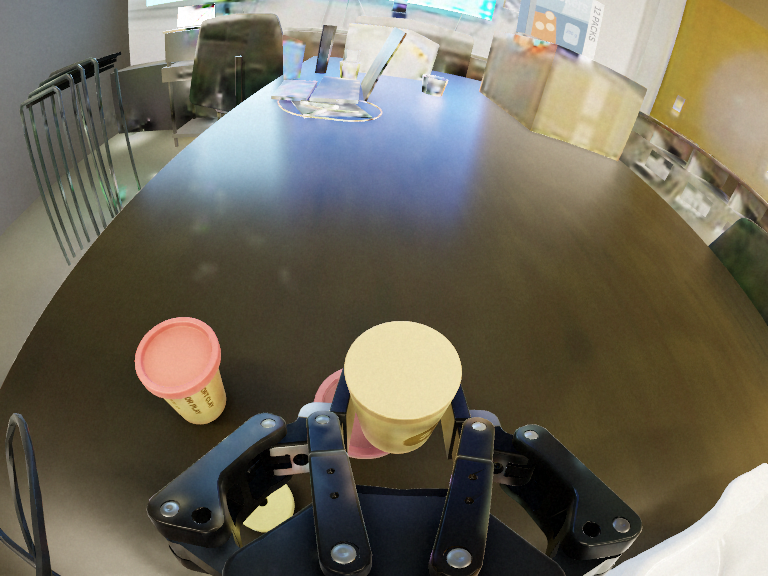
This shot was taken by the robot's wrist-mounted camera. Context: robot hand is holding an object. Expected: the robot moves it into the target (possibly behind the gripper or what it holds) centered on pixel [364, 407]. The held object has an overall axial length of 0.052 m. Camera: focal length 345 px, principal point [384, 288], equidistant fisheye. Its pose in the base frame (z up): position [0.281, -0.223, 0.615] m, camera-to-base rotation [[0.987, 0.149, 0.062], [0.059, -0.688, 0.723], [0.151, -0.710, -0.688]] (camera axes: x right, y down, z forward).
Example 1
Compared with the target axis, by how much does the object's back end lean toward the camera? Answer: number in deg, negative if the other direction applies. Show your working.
If it were straight, the object would be seen about 26° from end-on
It's seen about 24° from end-on
Its back end leans 26 - 24 = 2° toward the camera, so its bottom points away from the camera
Final answer: 2
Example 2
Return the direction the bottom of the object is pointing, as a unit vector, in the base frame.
[0.13, 0.01, -0.99]
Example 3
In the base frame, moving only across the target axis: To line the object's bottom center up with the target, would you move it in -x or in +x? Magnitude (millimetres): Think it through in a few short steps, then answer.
Move right ≈ -18.0 mm, along [0.97, -0.23, 0.00]
Move away from the camera ≈ 3.3 mm, along [0.23, 0.97, 0.00]
x: -18.0 × 0.97 + 3.3 × 0.23 = -16.7 mm
Final answer: -x, 16.7 mm
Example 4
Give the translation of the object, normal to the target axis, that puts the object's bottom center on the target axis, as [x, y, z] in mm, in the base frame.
[-16.8, 7.3, 0.0]
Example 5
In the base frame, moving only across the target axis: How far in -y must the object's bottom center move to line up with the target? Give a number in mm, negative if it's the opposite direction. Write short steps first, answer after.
Move right ≈ -18.0 mm, along [0.97, -0.23, 0.00]
Move away from the camera ≈ 3.3 mm, along [0.23, 0.97, 0.00]
y: -18.0 × -0.23 + 3.3 × 0.97 = 7.3 mm
Final answer: -7.3
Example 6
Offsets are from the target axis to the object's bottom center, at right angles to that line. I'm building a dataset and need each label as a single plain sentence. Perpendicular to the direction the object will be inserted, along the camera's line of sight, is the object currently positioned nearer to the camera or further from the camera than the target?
It is positioned nearer to the camera.
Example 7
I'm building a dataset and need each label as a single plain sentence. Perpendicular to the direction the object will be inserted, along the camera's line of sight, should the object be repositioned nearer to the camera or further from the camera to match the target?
It should be repositioned further from the camera.
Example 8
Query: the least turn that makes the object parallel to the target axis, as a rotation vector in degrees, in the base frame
[-1, 8, 0]
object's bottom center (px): [397, 420]
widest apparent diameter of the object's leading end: 73 px
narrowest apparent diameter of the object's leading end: 65 px
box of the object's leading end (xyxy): [360, 388, 433, 453]
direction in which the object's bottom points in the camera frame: [-0.02, 0.72, 0.70]
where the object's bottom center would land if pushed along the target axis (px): [395, 423]
